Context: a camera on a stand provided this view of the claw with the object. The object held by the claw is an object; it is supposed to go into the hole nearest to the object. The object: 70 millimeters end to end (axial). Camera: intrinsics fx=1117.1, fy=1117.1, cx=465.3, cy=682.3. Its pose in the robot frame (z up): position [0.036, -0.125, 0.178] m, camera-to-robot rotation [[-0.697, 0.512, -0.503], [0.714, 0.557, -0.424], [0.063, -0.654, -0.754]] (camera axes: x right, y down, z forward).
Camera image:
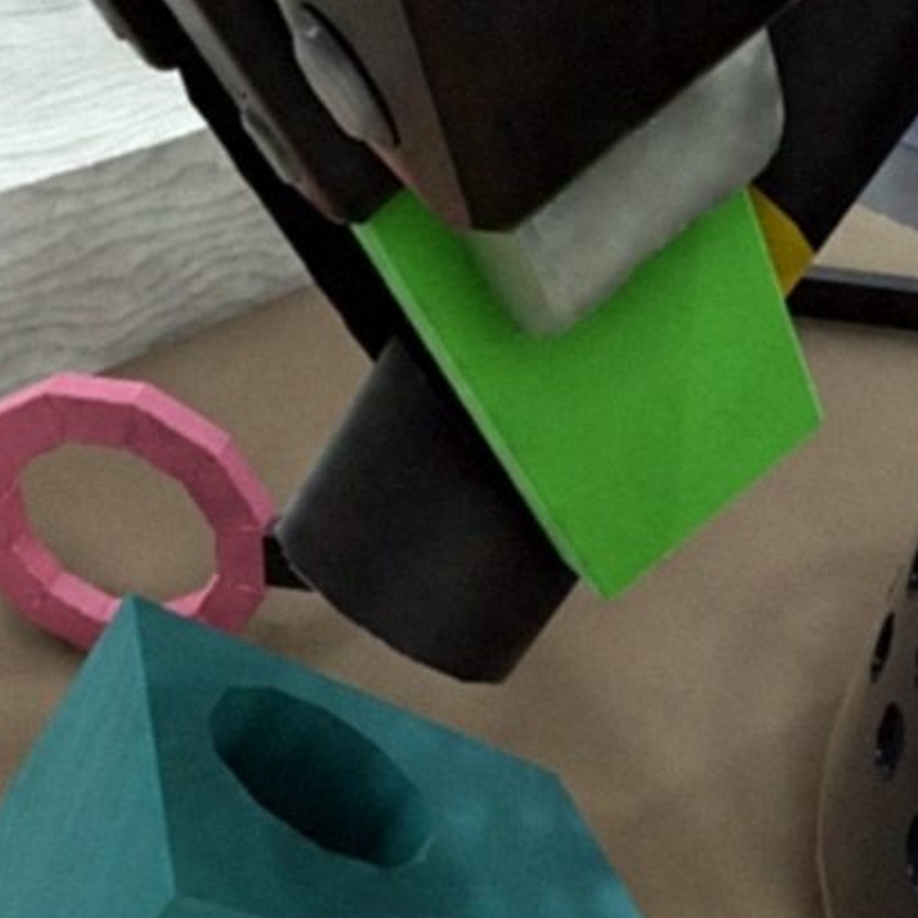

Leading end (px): (394, 601)
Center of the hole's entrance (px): (324, 771)
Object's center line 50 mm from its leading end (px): (714, 124)
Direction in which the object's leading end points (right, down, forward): [-0.56, 0.77, 0.30]
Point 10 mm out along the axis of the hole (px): (378, 698)
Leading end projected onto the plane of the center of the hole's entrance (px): (290, 747)

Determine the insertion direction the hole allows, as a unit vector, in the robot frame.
[0.63, -0.12, -0.77]

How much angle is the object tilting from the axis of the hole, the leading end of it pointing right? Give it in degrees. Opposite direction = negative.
+1.3

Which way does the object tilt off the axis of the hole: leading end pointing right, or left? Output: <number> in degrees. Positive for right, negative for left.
+1.3

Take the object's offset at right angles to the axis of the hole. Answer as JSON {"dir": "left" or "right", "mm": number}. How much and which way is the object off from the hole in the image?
{"dir": "left", "mm": 4.3}

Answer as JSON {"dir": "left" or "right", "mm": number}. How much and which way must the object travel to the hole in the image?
{"dir": "right", "mm": 4.3}

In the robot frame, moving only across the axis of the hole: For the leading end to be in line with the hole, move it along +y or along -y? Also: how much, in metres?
+y, 0.0037 m

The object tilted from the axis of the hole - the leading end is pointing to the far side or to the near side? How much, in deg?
Near side, 0.9°

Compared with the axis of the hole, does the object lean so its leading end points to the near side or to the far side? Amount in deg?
Near side, 0.9°

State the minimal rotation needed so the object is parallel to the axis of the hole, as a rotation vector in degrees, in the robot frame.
[-1, 0, -1]
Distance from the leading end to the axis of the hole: 0.0043 m
